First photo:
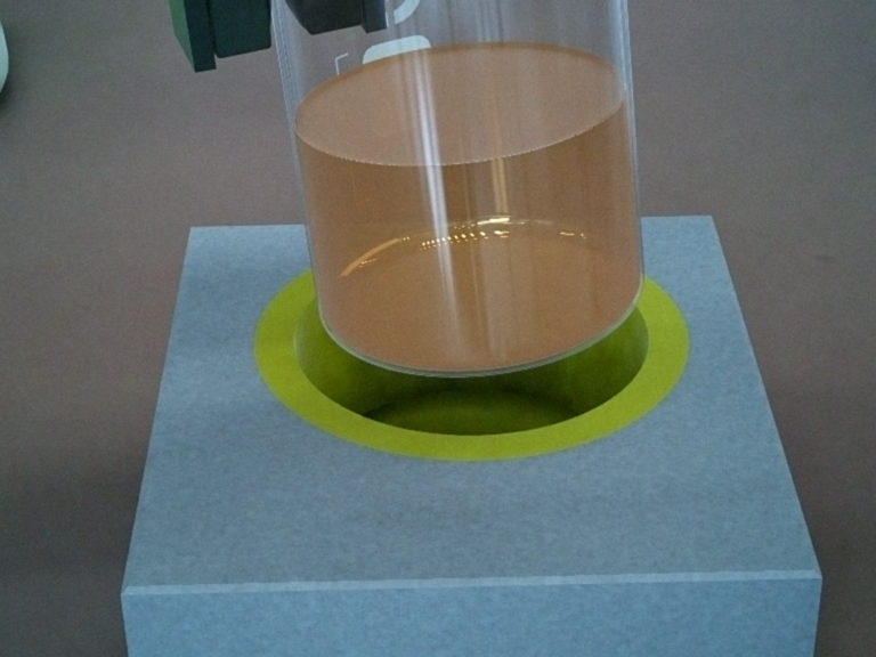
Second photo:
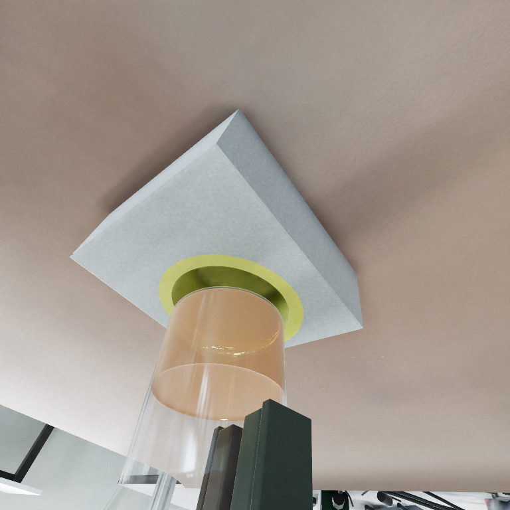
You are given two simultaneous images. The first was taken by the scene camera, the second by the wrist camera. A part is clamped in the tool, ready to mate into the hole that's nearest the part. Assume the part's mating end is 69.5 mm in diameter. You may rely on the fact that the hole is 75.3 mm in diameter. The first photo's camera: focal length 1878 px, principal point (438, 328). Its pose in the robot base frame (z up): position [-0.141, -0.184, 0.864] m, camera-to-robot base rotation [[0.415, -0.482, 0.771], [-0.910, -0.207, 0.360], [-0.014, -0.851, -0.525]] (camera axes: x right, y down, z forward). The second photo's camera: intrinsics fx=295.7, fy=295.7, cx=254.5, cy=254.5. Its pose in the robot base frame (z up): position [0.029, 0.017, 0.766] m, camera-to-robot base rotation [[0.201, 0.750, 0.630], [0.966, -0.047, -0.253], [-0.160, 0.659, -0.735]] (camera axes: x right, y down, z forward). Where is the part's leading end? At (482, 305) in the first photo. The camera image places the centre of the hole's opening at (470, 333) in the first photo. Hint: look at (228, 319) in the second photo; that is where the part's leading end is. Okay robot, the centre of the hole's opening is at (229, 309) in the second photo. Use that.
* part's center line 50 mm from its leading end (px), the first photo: (457, 84)
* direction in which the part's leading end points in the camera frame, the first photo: [0.11, 0.88, 0.46]
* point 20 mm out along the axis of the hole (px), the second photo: (222, 336)
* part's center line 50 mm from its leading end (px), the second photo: (217, 402)
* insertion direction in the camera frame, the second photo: [0.16, -0.66, 0.73]
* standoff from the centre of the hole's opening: 5.0 mm
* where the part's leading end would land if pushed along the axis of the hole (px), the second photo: (229, 313)
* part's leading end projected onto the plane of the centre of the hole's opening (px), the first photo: (482, 325)
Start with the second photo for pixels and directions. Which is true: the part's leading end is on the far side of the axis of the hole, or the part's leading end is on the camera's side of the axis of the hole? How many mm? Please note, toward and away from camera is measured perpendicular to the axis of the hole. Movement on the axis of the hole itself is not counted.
far side, 4.1 mm
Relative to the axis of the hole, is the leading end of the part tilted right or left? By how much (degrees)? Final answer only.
left, 7 degrees
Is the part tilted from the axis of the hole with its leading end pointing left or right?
left
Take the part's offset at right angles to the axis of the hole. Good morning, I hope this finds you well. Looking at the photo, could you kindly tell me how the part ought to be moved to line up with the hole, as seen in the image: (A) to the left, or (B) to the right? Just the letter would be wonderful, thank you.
A
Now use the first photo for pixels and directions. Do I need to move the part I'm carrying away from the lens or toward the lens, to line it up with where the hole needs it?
I need to move it toward the lens.
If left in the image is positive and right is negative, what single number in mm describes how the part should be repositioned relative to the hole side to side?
+2.5 mm
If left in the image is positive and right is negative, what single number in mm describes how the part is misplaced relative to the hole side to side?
-2.5 mm
